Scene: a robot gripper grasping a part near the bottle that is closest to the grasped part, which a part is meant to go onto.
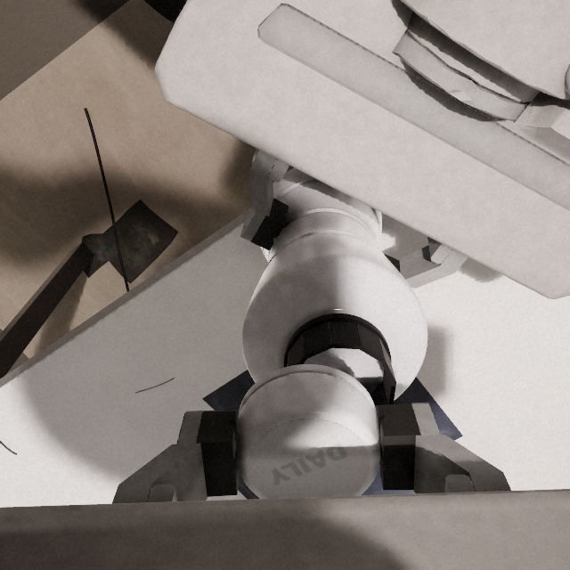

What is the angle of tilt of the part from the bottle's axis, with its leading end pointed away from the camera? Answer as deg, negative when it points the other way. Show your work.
If it were straight, the part would be seen about 36° from end-on
It's seen about 40° from end-on
Its tail end leans 40 - 36 = 4° away from the camera, so its leading end points toward the camera
=> -4
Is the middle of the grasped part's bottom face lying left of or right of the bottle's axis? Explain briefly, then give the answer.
Leading end at (307, 420), bottle at (341, 391)
Gap along the axis ≈ 14.4 mm
Pushed straight on, it lands at (306, 392)
Its miss has a component of 34.8 px left
Scale that way ≈ 3.22 px/mm
Offset = 34.8 / 3.22 = 10.8 mm
=> left
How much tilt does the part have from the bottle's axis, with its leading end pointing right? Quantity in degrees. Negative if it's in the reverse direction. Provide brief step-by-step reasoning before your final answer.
Leading end at (307, 420)
10 mm back along its center line: (308, 443)
If it were straight, that would be at (308, 441)
The difference has a component of 0.3 px left
At about 3.61 px/mm, that's 0.3 / 3.61 = 0.1 mm
Its tail end leans asin(0.1 / 10) = 1° that way, so its leading end points right
=> 1
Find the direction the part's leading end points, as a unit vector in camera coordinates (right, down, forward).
[0.01, -0.47, 0.88]
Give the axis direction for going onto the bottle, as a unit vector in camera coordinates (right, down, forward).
[0.01, -0.41, 0.91]
